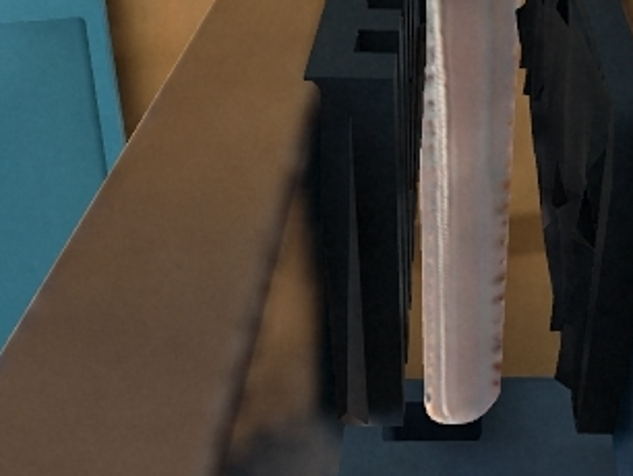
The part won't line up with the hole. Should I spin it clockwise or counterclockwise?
Spin it 14.2° clockwise.

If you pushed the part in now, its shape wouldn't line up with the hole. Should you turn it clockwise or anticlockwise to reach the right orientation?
Turn it clockwise.

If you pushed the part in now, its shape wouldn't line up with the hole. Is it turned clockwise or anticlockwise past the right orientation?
It's turned anticlockwise past it.

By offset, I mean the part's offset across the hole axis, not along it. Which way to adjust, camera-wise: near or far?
Far.

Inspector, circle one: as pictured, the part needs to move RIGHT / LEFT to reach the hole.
Left

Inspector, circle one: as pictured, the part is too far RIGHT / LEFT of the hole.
Right

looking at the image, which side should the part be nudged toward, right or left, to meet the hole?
left

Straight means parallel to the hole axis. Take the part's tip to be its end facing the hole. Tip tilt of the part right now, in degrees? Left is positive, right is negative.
+7.2°

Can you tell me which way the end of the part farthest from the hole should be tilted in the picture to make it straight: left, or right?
Left

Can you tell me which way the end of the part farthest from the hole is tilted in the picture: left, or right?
Right
